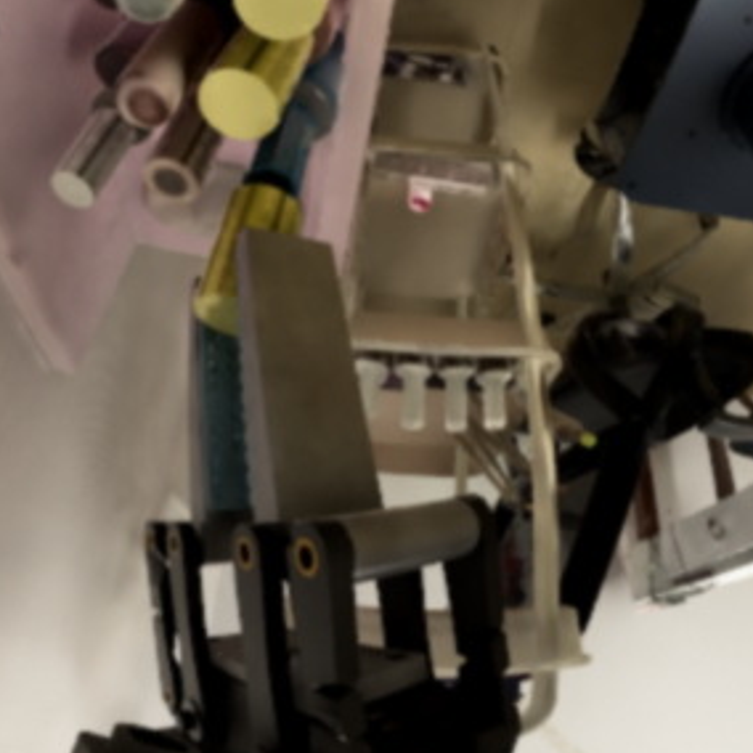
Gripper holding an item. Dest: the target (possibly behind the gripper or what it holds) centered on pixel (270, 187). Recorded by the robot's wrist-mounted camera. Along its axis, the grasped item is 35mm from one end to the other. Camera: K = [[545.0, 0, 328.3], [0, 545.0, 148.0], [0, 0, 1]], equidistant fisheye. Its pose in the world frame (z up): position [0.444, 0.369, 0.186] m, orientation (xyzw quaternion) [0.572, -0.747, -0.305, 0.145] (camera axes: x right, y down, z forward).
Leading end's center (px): (264, 209)
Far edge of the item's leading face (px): (257, 231)
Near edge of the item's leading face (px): (272, 185)
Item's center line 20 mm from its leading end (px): (248, 267)
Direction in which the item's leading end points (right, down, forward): [0.13, -0.66, 0.73]
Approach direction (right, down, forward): [0.13, -0.62, 0.77]
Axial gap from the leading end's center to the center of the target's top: 3.7 mm
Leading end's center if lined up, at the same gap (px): (267, 196)
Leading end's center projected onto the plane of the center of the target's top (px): (267, 200)

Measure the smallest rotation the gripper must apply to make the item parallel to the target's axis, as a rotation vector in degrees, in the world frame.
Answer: [1, 3, 0]

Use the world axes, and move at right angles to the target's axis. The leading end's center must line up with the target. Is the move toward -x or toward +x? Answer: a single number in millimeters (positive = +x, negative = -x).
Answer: +4.5

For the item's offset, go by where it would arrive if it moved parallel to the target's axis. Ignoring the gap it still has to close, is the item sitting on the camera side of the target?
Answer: No

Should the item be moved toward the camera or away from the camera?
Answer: toward the camera

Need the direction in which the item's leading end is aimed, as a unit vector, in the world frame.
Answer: [0.05, -0.02, -1.00]
